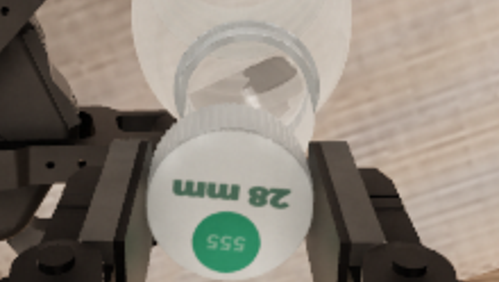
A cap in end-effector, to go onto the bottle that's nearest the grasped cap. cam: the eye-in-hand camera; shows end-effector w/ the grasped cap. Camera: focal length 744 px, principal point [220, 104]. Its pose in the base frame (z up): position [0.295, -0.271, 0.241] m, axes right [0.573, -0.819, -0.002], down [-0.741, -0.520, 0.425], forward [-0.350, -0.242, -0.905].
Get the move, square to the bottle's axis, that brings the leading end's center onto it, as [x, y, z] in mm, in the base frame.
[8.7, 1.2, 0.0]

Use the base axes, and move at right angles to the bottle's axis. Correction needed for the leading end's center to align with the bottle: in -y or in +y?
+y

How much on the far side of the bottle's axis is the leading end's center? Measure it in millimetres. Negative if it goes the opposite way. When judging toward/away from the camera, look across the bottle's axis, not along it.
7.6

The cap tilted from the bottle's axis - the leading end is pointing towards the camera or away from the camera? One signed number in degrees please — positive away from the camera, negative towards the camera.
8

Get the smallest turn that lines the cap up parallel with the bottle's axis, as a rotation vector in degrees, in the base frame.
[4, -6, 0]
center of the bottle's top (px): [249, 125]
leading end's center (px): [229, 177]
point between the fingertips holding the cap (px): [229, 201]
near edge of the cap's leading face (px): [225, 101]
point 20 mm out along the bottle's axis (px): [252, 176]
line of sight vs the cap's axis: 23°
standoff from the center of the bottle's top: 7.4 mm
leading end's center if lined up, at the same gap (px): [250, 142]
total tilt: 8°
